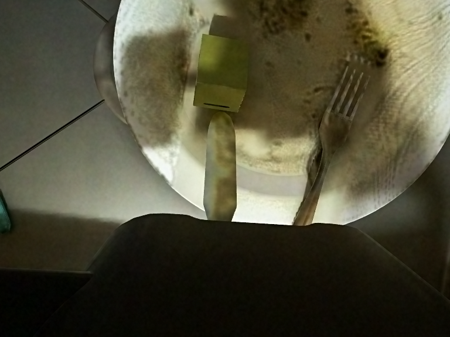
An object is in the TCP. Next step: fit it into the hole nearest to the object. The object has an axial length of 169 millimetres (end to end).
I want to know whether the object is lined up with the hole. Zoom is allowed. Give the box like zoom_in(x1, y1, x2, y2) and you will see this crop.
zoom_in(160, 60, 310, 210)
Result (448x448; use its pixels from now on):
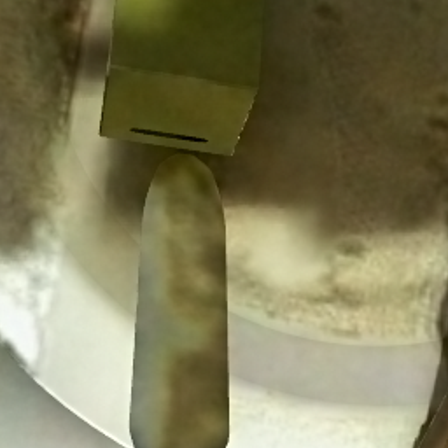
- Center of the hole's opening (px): [169, 135]
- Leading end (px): [186, 155]
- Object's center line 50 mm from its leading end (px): [179, 317]
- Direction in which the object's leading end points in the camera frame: [0.02, -0.74, 0.67]
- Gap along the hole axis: 10.8 mm
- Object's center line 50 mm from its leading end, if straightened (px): [168, 362]
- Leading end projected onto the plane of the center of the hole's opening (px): [189, 114]
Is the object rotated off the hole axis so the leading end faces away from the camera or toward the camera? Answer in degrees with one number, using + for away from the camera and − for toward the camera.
21
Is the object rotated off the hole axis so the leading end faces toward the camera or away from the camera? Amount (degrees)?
Away, 21 degrees
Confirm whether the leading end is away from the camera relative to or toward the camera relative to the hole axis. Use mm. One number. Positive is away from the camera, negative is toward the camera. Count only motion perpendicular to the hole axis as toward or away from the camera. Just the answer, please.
-9.9
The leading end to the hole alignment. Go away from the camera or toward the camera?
Away
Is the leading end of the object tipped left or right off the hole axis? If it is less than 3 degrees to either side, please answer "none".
none
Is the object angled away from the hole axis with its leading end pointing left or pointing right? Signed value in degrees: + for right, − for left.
-1
